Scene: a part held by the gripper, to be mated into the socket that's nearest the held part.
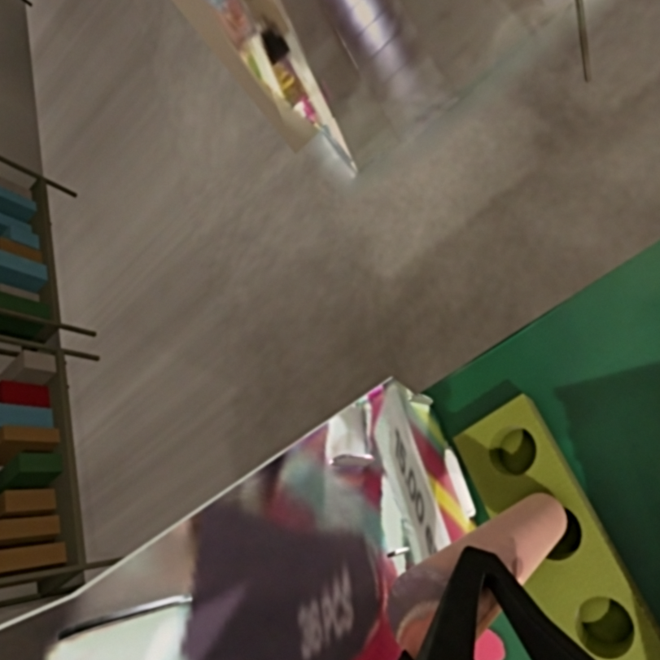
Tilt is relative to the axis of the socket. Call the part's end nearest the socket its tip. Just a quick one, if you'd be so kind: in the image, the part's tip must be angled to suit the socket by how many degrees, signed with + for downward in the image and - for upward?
+8°

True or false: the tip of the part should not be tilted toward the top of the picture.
True

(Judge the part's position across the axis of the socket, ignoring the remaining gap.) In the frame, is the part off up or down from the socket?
up

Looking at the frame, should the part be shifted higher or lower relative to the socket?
Lower

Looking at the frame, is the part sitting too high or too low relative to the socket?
Too high

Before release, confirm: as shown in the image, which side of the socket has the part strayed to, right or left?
Left

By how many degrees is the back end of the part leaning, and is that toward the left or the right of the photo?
4°, toward the left.
